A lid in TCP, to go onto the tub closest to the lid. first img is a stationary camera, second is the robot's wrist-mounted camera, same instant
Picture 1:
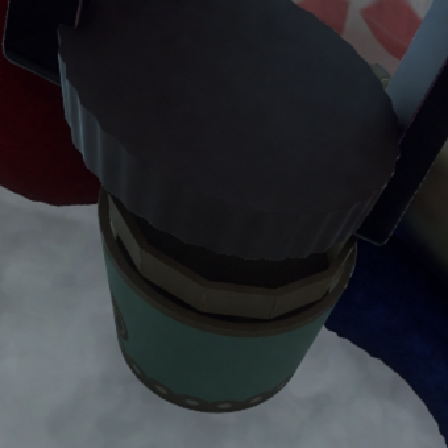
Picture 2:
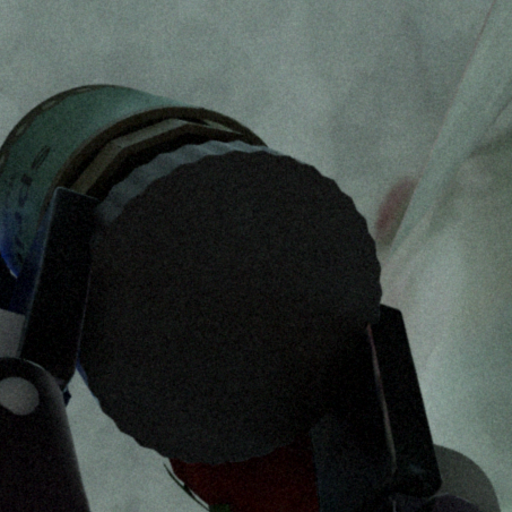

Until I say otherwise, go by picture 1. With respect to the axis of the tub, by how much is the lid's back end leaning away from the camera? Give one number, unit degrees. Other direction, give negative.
+1.8
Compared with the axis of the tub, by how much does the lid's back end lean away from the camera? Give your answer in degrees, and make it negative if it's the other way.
+1.8
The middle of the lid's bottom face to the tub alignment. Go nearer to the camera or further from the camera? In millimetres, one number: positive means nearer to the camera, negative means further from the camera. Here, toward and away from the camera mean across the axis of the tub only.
+4
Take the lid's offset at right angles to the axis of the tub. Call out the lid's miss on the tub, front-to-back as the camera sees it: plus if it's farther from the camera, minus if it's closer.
+4 mm
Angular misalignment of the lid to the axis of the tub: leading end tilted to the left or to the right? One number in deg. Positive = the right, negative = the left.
-3.3
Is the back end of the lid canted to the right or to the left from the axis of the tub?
right
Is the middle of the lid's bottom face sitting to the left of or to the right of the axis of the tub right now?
left
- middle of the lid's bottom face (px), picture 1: (237, 135)
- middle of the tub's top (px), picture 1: (244, 189)
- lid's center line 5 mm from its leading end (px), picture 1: (244, 108)
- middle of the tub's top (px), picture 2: (192, 255)
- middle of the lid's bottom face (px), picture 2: (215, 294)
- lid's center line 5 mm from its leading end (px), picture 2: (226, 303)
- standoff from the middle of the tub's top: 7 mm
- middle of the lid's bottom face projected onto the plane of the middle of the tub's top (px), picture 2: (198, 283)
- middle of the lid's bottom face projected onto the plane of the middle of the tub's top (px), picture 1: (232, 167)
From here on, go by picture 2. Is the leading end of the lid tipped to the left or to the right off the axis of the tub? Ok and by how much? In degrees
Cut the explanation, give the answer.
3.7° right
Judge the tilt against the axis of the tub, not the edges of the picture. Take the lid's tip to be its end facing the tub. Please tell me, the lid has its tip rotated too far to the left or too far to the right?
Too far to the right.
